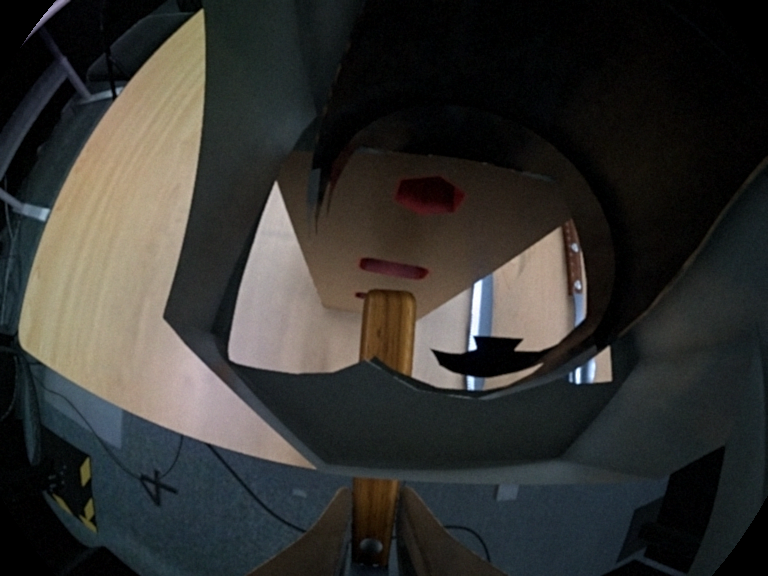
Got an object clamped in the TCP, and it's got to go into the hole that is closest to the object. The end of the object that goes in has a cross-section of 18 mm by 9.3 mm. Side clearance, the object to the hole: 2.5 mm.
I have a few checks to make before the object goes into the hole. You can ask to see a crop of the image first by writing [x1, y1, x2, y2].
[310, 250, 480, 420]
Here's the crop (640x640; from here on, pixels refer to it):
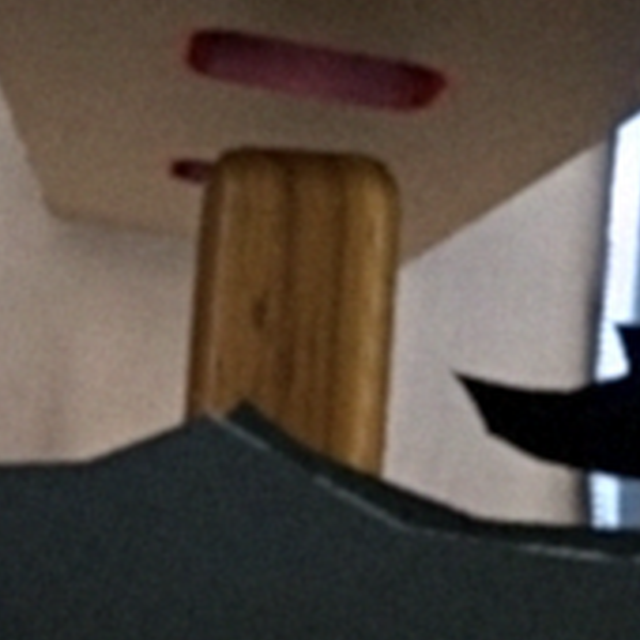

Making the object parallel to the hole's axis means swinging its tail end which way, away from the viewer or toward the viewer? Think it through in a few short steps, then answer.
If it were straight, the object would be seen about 75° from end-on
It's seen about 73° from end-on
Its tail end leans 75 - 73 = 2° toward the viewer, so its leading end points away from the viewer
Final answer: Away

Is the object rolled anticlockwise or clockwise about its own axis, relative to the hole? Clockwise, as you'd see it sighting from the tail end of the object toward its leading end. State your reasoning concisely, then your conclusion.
Across its leading end, its midline runs from (220, 146) to (388, 158)
Matched to the hole, that would run from (220, 143) to (387, 161)
So it's rolled about 7° anticlockwise
Final answer: Anticlockwise

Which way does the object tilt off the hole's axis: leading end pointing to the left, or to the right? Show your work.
Leading end at (304, 152)
20 mm back along its center line: (288, 369)
If it were straight, that would be at (272, 368)
The difference has a component of 16.2 px to the right
At about 11.35 px/mm, that's 16.2 / 11.35 = 1.4 mm
Its tail end leans asin(1.4 / 20) = 4° that way, so its leading end points to the left
Final answer: Left

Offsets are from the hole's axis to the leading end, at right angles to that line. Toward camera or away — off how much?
4.8 mm away from the camera.

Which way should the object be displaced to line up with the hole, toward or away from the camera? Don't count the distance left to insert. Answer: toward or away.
toward
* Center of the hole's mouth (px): (313, 73)
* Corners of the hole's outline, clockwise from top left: (189, 22), (459, 71), (419, 117), (182, 74)
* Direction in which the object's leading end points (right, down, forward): [0.07, -0.95, 0.30]
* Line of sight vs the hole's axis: 71°
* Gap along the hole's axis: 6.1 mm
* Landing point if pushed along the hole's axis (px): (313, 90)
